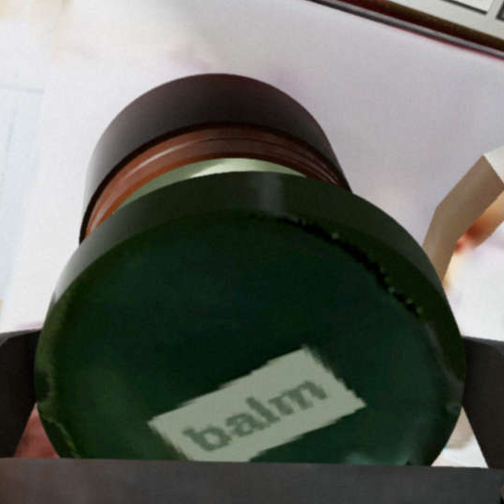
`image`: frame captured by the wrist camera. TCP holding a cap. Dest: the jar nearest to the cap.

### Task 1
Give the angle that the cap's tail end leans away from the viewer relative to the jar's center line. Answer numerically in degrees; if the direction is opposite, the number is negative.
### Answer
-1

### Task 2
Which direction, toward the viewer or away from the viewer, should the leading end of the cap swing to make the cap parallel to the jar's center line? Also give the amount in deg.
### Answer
Toward, 1°

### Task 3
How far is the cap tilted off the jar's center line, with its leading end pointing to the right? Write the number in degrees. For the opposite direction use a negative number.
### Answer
5

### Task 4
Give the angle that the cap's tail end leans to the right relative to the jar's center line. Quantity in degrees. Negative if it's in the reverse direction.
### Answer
-5

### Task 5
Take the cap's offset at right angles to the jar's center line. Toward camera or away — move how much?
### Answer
12.3 mm away from the camera.

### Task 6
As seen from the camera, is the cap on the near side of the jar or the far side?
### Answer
near
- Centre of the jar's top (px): (227, 283)
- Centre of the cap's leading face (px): (247, 350)
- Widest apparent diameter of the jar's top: 287 px
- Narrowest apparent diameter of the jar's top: 238 px
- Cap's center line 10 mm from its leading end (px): (248, 382)
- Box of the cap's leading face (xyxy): [47, 170, 449, 490]
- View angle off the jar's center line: 34°
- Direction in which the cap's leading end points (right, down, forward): [0.01, -0.54, 0.84]
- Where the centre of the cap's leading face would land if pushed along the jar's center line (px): (227, 241)
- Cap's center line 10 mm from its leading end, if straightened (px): (253, 382)
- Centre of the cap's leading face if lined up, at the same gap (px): (245, 397)
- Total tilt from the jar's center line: 5°
